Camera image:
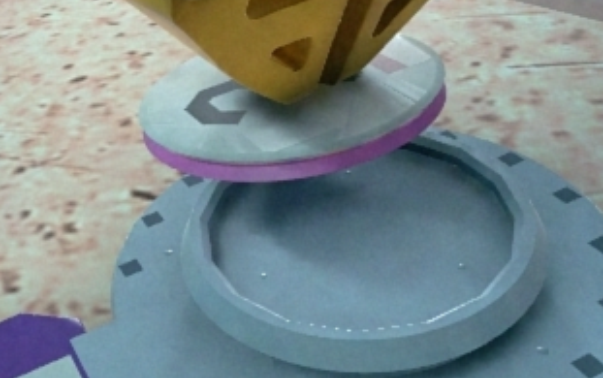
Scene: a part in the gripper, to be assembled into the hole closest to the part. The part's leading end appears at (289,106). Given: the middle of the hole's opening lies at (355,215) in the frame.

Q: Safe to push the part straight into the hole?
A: No. Tilt the part's upper end 4 degrees to the right and 6 degrees nearer to the camera, pivoting on its leading end. Move the part 7.8 mm to the right and 3.7 mm nearer to the camera. Then push it straight in.

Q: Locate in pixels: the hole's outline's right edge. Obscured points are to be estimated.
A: (517,207)

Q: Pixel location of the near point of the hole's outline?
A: (368,328)

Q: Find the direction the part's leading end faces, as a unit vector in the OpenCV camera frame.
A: [0.20, 0.87, 0.45]

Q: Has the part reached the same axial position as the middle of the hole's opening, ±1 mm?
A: no

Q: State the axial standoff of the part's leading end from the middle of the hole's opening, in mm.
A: 16.3 mm

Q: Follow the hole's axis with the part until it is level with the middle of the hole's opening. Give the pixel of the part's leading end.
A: (298,202)
